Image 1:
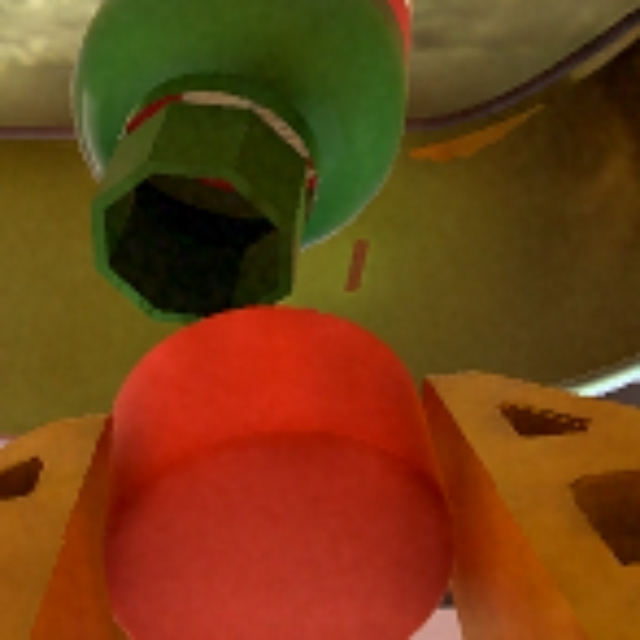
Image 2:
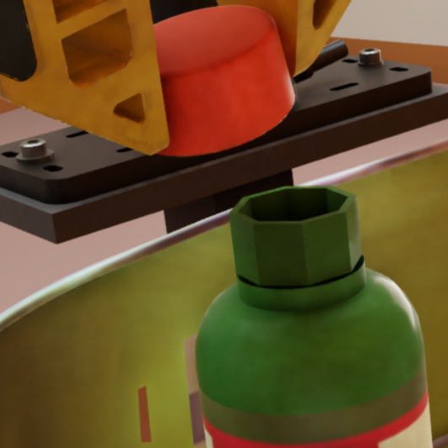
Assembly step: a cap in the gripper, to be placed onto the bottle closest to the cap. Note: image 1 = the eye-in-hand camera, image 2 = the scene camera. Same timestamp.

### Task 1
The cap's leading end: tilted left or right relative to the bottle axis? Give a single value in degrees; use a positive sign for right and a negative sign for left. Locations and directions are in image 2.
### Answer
8
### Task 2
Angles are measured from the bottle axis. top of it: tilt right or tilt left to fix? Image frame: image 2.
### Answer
right
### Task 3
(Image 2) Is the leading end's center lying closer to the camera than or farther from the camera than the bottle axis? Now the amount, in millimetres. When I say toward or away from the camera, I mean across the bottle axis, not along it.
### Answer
0 mm
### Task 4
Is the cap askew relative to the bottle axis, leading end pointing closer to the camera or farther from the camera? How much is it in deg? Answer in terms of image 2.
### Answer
11° farther
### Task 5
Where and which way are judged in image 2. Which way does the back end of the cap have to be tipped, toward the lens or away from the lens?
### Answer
Away from the lens
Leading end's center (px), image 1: (266, 429)
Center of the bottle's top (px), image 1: (190, 249)
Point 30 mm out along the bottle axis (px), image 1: (110, 508)
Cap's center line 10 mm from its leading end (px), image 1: (275, 523)
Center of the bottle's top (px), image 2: (293, 203)
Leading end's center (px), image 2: (216, 117)
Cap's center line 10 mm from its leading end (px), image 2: (200, 64)
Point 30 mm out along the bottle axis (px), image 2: (274, 31)
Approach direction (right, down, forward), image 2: [0.09, 0.94, 0.33]
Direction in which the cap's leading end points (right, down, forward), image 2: [0.21, 0.84, 0.50]
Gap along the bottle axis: 17 mm
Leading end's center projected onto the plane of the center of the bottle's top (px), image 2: (228, 212)
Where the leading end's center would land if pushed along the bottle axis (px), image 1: (289, 296)
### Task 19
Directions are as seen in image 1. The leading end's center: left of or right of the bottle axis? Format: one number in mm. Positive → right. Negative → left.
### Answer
11
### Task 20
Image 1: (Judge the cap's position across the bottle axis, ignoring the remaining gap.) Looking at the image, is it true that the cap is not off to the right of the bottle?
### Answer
No
